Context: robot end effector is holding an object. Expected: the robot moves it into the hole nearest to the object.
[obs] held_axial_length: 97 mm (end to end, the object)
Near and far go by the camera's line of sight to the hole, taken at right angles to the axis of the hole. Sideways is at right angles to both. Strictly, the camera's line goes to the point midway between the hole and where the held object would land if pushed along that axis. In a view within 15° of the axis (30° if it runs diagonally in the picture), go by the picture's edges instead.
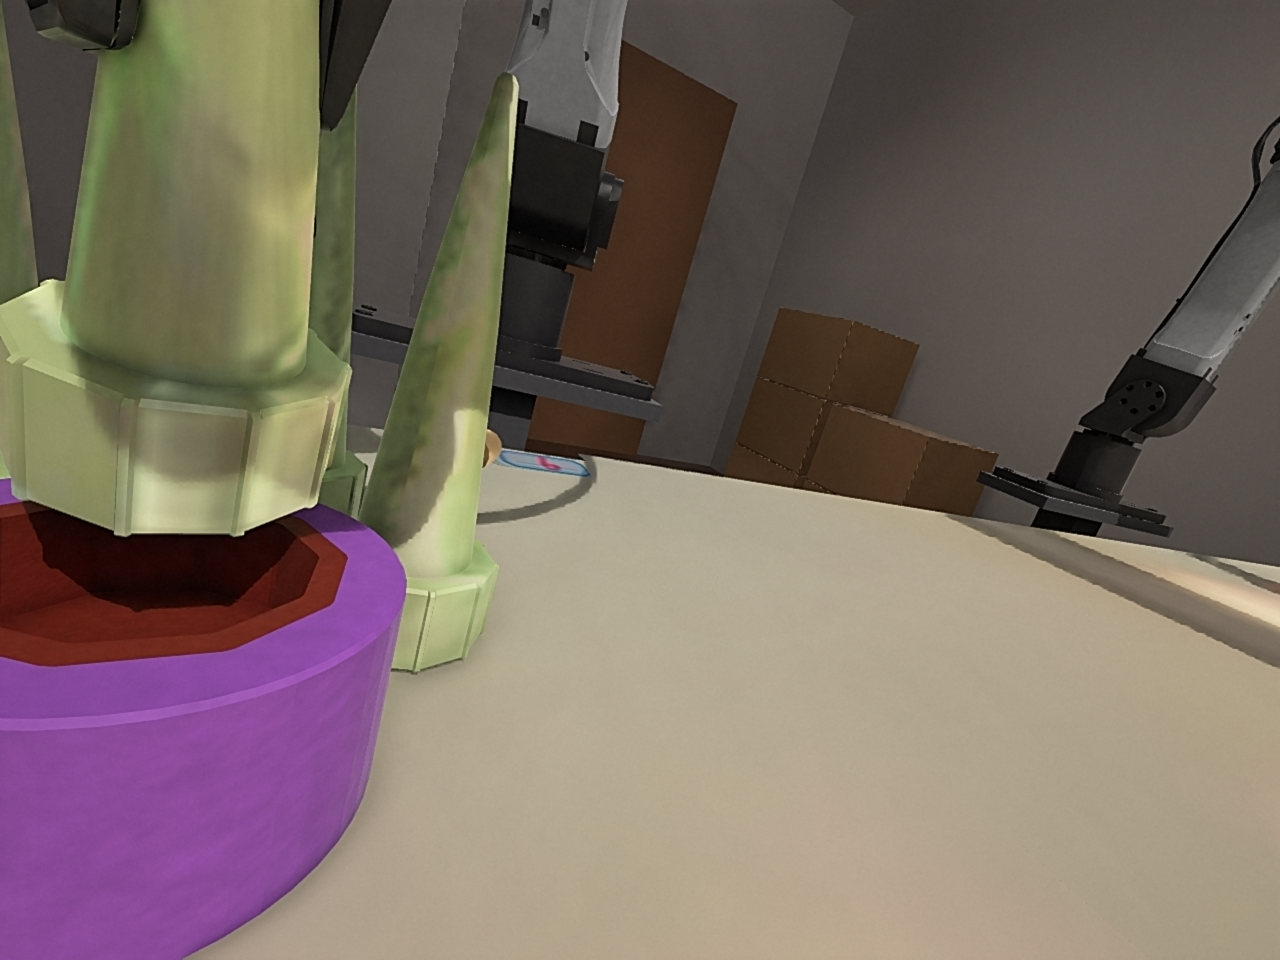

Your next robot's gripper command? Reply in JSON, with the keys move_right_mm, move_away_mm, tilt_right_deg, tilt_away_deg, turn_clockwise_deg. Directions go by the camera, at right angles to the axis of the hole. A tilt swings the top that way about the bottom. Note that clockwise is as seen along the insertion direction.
{"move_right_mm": -2.0, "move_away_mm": -9.4, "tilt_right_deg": 0, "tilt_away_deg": 14, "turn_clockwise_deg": 0}
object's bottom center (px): (183, 457)
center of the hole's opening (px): (152, 558)
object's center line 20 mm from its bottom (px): (198, 301)
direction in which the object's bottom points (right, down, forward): [-0.40, 0.82, 0.42]
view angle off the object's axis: 57 deg

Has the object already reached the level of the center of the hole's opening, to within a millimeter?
no
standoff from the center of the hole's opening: 0.9 cm
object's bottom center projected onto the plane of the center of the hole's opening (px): (177, 523)
